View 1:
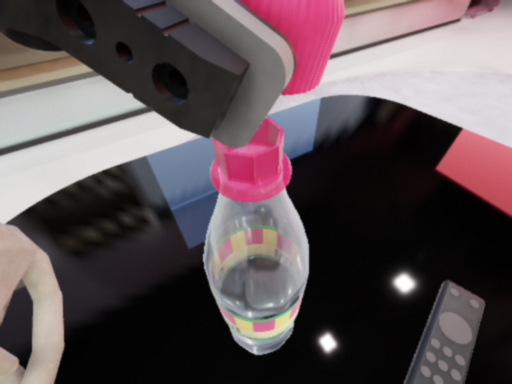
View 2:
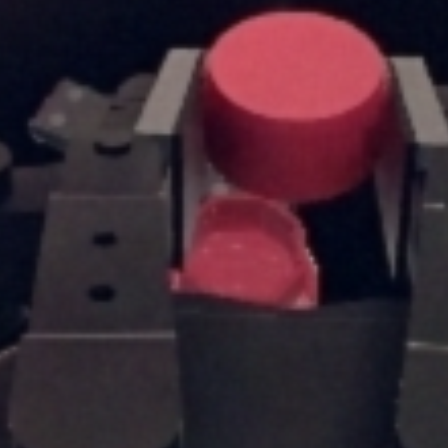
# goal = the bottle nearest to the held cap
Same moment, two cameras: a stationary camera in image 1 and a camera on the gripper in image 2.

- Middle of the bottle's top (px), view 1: [248, 133]
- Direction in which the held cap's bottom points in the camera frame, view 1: [-0.17, 0.65, 0.74]
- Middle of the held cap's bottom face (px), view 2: [293, 136]
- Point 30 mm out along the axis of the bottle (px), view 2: [250, 158]
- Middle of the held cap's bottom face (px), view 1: [259, 62]
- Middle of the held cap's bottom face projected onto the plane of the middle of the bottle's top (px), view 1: [261, 150]
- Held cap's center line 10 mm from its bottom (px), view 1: [268, 12]
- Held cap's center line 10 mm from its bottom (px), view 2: [295, 91]
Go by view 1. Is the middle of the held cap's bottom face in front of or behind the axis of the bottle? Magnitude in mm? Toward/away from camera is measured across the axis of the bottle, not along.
In front, 9 mm
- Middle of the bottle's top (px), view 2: [242, 246]
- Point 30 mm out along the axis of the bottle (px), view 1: [241, 34]
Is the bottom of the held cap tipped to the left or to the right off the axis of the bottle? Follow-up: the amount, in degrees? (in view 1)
Left, 12 degrees
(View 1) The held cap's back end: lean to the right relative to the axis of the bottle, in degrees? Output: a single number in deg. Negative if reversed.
12
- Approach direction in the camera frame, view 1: [0.04, 0.67, 0.74]
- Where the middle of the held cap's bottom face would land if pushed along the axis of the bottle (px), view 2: [281, 215]
